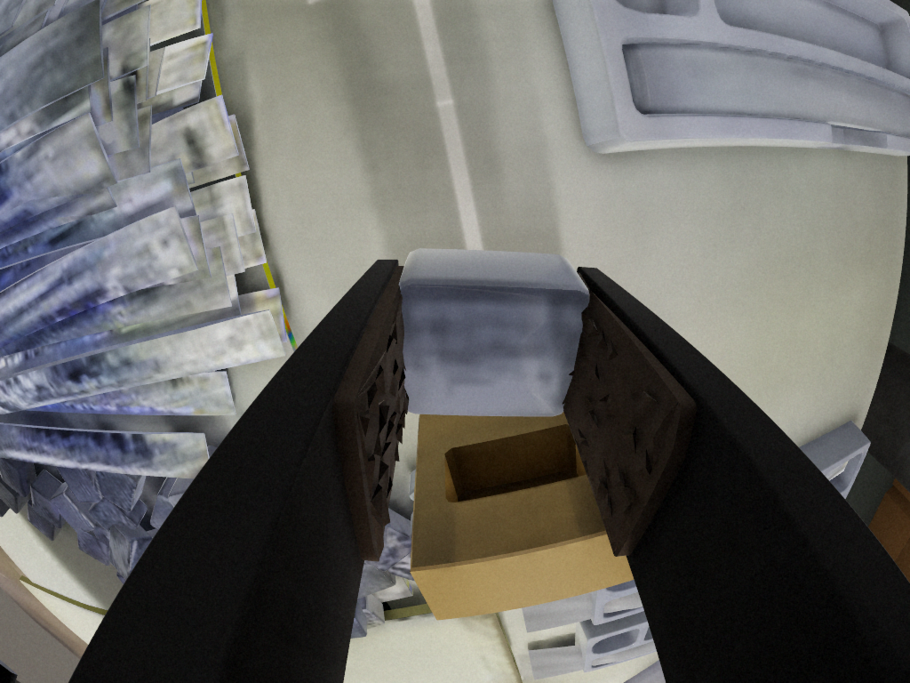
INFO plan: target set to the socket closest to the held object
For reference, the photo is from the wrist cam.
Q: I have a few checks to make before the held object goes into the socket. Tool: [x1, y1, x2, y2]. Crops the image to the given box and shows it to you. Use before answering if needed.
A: [280, 150, 720, 590]
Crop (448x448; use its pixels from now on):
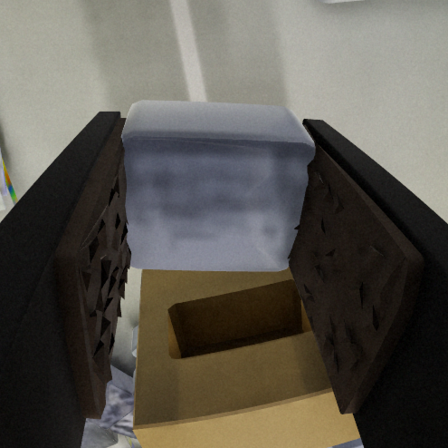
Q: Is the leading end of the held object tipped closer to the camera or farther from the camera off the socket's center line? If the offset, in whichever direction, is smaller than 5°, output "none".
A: Farther
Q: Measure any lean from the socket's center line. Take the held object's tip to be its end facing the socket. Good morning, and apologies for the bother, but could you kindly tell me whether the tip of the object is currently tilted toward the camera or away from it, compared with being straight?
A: Away
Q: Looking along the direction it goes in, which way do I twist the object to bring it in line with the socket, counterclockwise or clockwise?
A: Twist it 3° counterclockwise.
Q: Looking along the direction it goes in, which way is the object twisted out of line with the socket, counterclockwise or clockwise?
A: It's twisted 3° clockwise out of line.
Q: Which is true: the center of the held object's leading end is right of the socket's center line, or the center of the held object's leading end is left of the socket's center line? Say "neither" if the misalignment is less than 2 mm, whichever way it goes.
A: Left
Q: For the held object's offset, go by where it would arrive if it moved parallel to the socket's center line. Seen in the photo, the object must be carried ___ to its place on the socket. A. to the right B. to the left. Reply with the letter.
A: A
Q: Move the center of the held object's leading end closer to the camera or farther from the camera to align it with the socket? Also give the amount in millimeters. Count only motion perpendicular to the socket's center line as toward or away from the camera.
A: 1.6 mm farther
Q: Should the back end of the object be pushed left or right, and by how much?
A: Left, 13°
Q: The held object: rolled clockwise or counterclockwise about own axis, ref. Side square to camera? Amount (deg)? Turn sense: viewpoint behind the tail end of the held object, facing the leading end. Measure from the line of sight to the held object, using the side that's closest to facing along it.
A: 6° counterclockwise
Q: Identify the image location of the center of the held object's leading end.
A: [206, 245]
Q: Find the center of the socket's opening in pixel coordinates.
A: [239, 317]
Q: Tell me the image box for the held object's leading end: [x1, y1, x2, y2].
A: [125, 218, 289, 274]
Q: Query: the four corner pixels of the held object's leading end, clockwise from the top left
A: [134, 218], [273, 222], [289, 274], [125, 271]
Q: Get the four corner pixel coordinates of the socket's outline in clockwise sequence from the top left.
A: [167, 305], [298, 277], [322, 328], [169, 360]
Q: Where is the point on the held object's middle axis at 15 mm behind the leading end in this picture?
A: [212, 180]
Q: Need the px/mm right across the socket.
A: 4.3
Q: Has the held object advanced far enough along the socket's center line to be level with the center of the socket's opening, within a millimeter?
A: No
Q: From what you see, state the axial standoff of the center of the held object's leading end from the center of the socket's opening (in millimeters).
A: 22.0
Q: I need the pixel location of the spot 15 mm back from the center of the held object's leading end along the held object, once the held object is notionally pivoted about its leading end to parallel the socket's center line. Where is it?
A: [192, 177]
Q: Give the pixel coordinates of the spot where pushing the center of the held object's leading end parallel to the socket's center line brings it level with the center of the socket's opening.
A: [222, 324]
